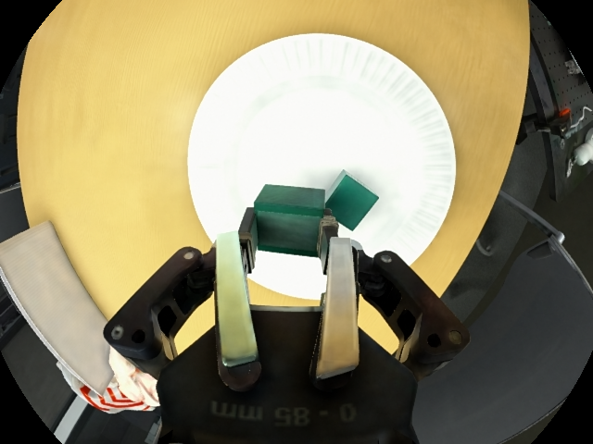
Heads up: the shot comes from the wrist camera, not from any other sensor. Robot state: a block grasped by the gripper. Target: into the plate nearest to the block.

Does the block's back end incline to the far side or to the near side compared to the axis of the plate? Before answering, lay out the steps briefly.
If it were straight, the block would be seen about 21° from end-on
It's seen about 32° from end-on
Its back end leans 32 - 21 = 11° to the far side, so its leading end points to the near side
Answer: Far side
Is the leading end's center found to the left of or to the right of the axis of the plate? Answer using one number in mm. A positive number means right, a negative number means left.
-10.0
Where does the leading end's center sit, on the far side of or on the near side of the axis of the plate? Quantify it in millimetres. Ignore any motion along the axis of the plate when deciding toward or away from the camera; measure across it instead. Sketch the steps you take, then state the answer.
Leading end at [294, 209], plate at [316, 178]
Gap along the axis ≈ 24.4 mm
Pushed straight in, it lands at [297, 199]
Its miss has a component of 24.8 px to the far side
Scale that way ≈ 1.22 px/mm
Offset = 24.8 / 1.22 = 20.3 mm
Answer: 20.3 mm to the far side
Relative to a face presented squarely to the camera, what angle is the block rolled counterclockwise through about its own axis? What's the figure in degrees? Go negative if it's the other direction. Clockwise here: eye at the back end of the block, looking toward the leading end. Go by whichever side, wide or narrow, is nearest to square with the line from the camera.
12
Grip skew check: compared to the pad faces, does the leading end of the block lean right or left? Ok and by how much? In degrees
9 degrees right
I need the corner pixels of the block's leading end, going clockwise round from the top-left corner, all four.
[264, 183], [326, 188], [321, 233], [266, 227]
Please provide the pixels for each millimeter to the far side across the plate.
1.3
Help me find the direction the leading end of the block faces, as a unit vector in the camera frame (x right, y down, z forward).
[0.14, -0.55, 0.82]
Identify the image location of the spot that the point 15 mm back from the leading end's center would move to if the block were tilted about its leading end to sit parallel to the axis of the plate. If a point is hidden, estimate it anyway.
[291, 217]
